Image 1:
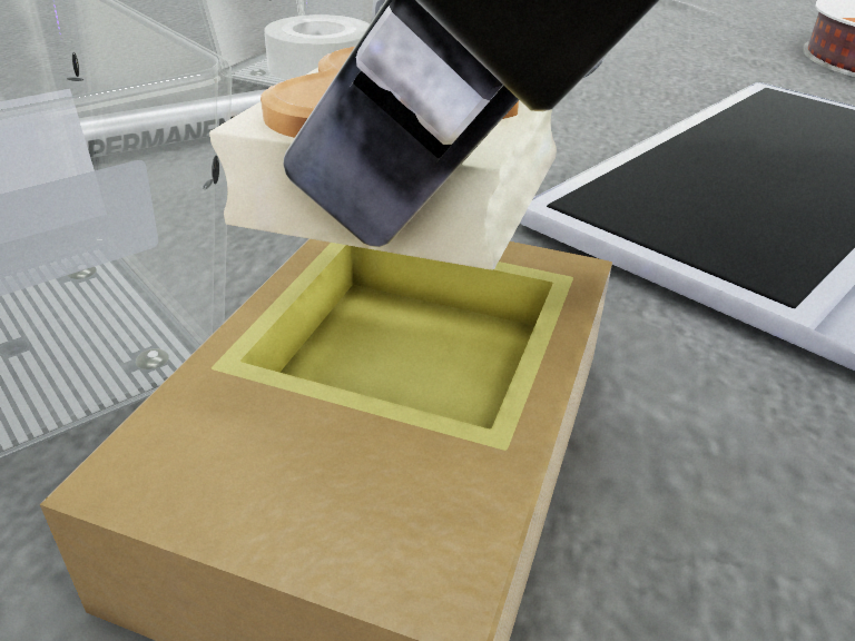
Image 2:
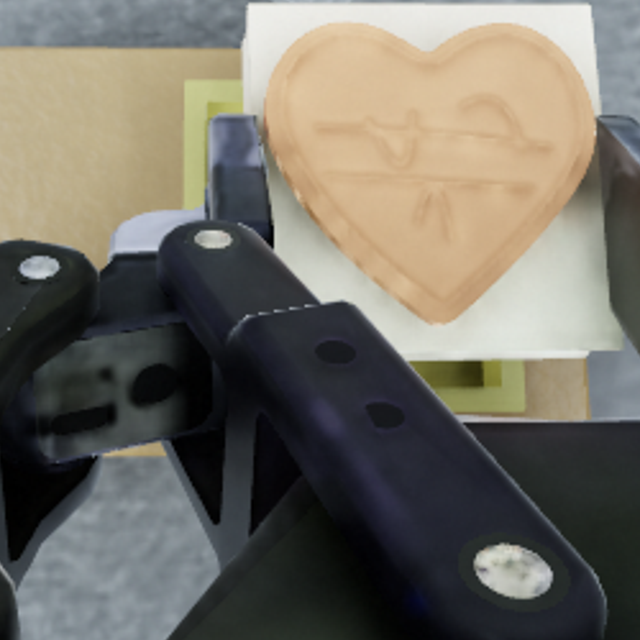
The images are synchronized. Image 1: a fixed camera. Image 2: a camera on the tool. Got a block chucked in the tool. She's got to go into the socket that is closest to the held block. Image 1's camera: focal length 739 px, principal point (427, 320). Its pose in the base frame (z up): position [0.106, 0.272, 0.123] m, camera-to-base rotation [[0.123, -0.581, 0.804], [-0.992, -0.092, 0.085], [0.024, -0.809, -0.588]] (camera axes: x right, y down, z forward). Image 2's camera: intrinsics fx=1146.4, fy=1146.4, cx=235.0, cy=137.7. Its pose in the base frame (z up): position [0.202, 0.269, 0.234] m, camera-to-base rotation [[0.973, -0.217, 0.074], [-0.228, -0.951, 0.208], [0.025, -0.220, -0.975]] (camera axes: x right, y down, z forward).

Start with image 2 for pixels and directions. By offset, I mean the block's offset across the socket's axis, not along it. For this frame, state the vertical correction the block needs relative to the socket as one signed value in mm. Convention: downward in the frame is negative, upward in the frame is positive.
-3.5 mm

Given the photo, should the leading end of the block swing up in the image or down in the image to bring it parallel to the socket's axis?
up
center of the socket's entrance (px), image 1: (409, 318)
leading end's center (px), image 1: (404, 188)
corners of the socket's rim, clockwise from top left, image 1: (350, 239), (553, 282), (491, 429), (239, 361)
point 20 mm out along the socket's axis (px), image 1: (410, 237)
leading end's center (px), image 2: (407, 196)
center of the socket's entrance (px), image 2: (350, 241)
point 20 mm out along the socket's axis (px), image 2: (365, 224)
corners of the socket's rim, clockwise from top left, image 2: (206, 101), (487, 102), (501, 387), (205, 388)
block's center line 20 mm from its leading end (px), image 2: (434, 166)
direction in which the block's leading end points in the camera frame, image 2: [-0.04, 0.26, 0.97]
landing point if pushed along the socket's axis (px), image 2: (381, 221)
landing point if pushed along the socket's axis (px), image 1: (403, 301)

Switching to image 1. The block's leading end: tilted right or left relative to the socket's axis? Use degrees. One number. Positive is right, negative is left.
+1.6
